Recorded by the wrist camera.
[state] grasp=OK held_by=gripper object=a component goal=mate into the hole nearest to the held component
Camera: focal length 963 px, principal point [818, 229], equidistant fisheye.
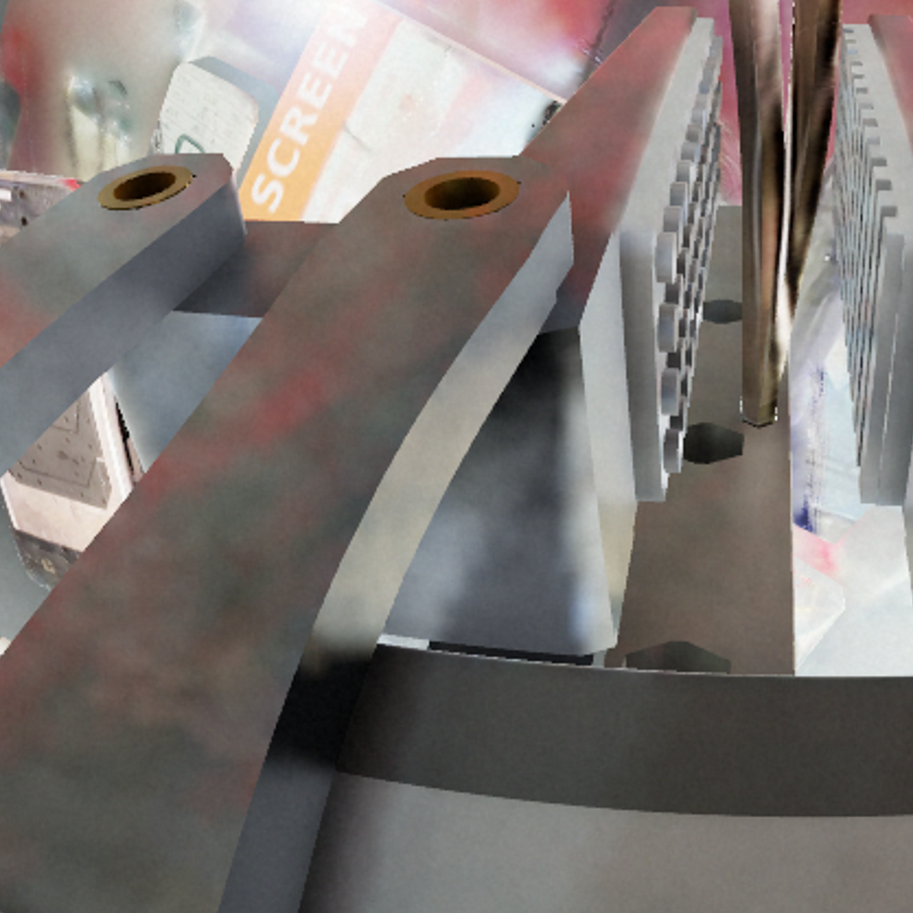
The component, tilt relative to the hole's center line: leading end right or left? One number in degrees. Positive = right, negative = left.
-1
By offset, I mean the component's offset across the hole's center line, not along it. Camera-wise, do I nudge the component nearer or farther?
nearer
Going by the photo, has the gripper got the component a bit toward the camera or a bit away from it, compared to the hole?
A bit away from the camera, 5.2 mm.
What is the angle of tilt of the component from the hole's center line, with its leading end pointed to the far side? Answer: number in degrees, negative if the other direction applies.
10
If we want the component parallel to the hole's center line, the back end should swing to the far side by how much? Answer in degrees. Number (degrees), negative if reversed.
10
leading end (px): [758, 416]
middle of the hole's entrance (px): [704, 442]
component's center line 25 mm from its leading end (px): [768, 260]
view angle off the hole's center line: 58 degrees
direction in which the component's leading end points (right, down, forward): [-0.09, 0.87, 0.49]
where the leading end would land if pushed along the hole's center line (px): [757, 424]
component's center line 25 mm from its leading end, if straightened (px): [764, 244]
